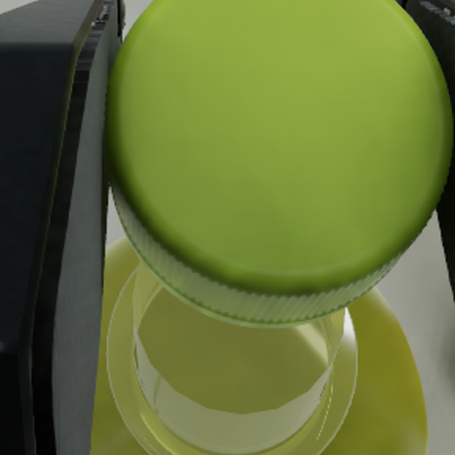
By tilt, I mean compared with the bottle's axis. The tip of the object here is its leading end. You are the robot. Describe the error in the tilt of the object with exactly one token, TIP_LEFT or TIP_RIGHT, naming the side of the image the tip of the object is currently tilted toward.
TIP_LEFT
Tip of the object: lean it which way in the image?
Right
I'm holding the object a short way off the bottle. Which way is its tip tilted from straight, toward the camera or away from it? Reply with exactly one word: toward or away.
away
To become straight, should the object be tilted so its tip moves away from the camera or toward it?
It should be tilted so its tip moves toward the camera.
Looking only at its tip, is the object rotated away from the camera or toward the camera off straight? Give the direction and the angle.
Away from the camera, 11°
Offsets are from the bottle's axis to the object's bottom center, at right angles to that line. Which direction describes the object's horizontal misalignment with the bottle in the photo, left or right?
Right
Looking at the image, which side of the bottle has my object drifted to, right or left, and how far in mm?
Right, 1 mm
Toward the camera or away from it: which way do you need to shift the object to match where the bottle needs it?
Toward
